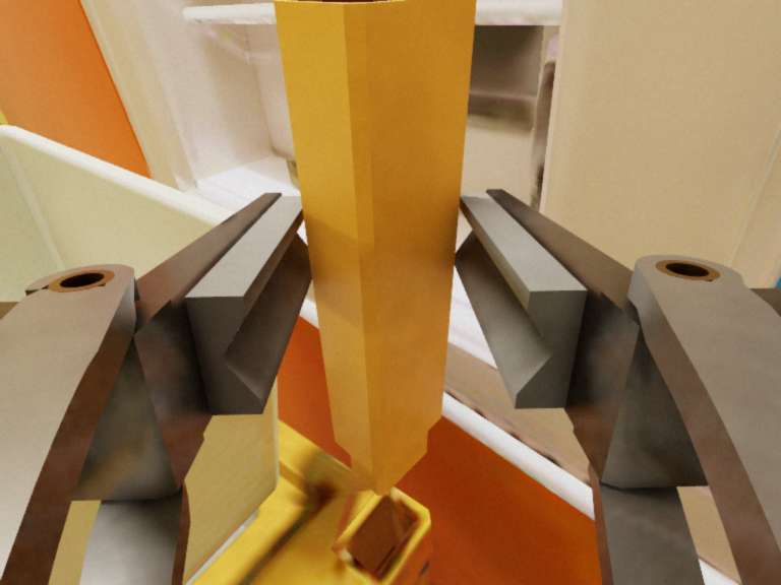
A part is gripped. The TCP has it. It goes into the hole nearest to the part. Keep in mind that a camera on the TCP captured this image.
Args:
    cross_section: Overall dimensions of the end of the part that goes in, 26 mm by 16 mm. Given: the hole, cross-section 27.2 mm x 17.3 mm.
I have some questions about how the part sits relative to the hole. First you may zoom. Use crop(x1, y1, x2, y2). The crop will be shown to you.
crop(190, 195, 580, 585)
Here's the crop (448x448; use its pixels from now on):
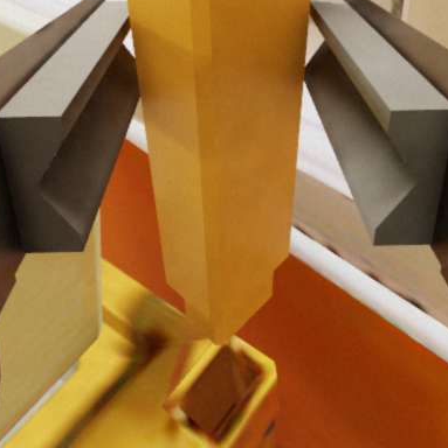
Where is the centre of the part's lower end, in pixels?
x=230, y=303
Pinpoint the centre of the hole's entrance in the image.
x=219, y=386
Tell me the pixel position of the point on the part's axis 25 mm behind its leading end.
x=228, y=252
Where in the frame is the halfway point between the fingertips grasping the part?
x=223, y=39
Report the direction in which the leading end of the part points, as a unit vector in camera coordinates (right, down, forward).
[0.01, 0.81, 0.59]
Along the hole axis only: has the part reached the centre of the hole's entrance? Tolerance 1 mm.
No
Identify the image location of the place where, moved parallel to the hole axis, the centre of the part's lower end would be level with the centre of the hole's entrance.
x=238, y=360
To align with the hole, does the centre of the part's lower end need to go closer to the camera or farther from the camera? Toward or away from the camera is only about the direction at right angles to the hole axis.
Closer
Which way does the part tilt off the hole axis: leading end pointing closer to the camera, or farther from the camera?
Farther
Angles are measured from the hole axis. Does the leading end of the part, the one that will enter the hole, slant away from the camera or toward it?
away
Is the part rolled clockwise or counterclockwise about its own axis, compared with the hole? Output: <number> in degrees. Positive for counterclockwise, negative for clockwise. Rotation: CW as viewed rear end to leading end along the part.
-5
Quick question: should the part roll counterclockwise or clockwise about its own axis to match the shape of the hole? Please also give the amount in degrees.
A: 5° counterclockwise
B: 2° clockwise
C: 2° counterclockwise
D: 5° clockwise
A
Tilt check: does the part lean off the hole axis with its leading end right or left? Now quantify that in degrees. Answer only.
4° left
